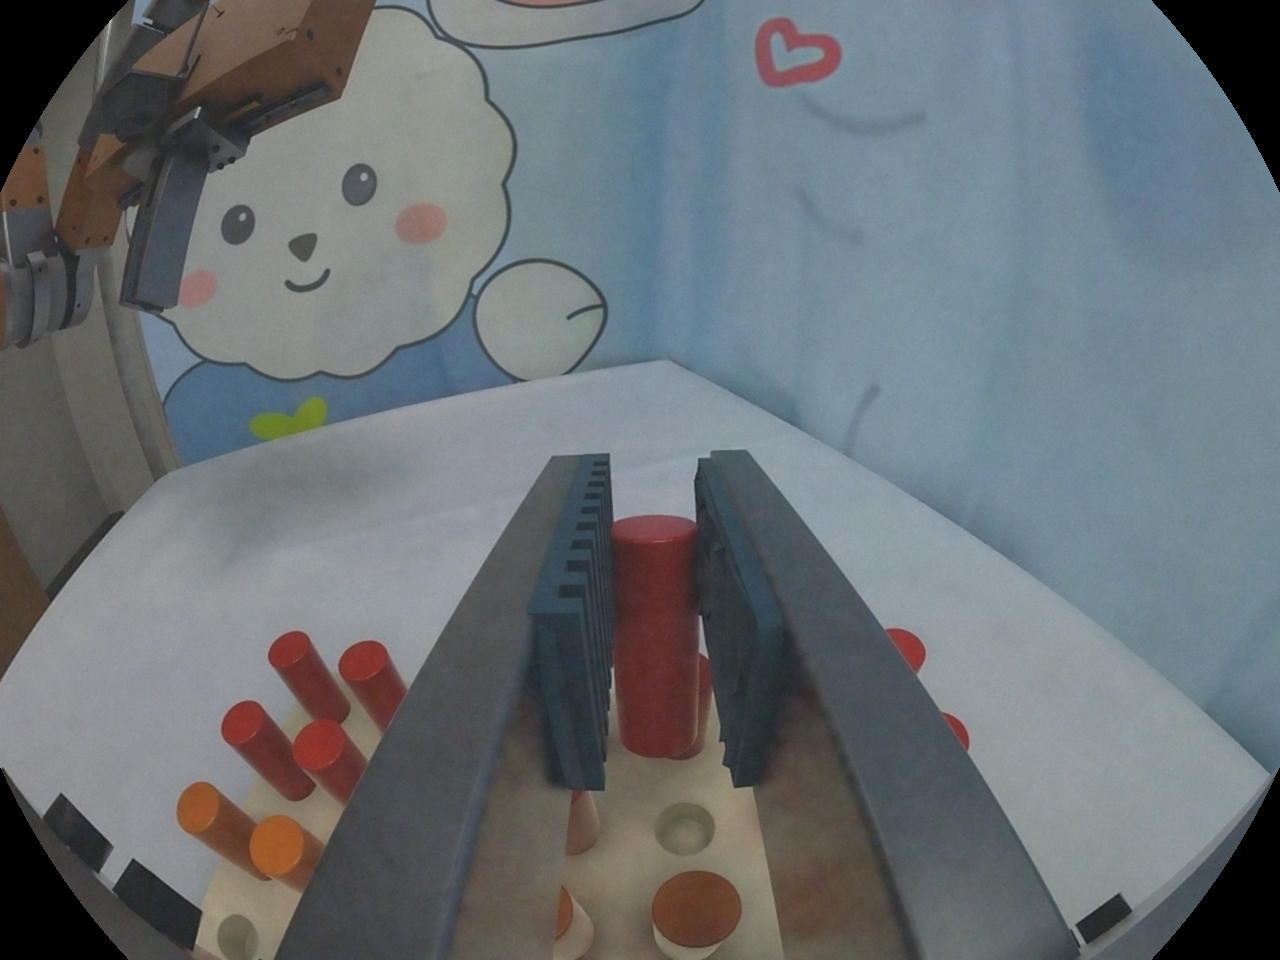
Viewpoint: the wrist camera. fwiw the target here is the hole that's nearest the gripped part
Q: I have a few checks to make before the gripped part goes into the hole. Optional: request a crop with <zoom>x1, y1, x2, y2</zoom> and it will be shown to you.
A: <zoom>390, 390, 960, 960</zoom>
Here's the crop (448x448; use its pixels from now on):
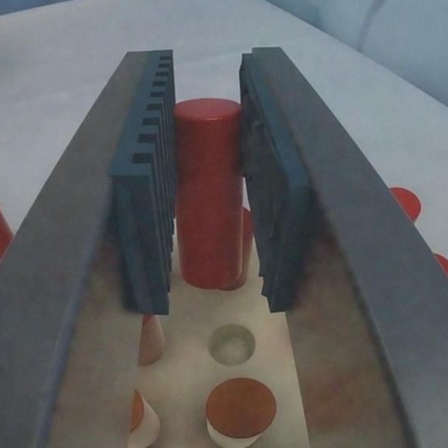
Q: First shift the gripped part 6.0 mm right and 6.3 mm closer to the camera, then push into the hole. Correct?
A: No. Swing the gripped part's back end 18 deg closer to the camera, pivoting on its lower end. Then make that move, and guide it straight in.
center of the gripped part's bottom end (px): (210, 270)
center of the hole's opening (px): (231, 343)
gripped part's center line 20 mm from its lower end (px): (208, 199)
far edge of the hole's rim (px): (231, 323)
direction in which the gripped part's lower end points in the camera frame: [0.03, 0.98, 0.19]
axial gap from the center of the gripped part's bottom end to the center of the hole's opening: 34.4 mm
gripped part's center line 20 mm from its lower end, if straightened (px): (209, 218)
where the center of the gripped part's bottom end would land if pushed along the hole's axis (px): (211, 325)
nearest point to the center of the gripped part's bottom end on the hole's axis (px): (236, 293)
